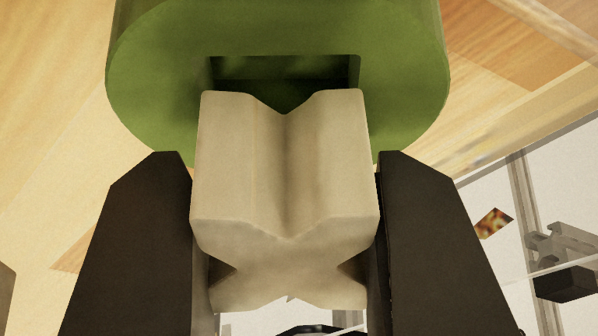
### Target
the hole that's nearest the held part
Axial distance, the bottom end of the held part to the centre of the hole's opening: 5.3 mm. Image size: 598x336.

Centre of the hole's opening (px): [278, 104]
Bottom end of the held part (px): [284, 143]
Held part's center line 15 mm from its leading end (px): [285, 216]
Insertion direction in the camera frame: [-0.02, -0.87, 0.49]
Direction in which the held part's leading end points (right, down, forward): [-0.03, -0.75, 0.66]
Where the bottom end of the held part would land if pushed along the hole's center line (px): [283, 117]
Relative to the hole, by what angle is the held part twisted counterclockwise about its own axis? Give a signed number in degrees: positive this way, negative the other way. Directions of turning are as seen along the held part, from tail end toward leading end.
-1
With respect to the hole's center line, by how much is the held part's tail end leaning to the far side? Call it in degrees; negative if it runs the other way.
-12
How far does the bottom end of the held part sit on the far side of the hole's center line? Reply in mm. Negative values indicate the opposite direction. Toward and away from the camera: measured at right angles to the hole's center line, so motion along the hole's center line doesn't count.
+3.7
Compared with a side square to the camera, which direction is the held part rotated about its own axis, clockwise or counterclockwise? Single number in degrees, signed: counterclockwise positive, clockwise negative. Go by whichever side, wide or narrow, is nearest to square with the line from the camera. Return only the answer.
0
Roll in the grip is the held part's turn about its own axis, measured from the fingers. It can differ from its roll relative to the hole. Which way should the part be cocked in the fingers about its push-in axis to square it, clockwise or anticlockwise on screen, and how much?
anticlockwise, 2°
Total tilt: 12°
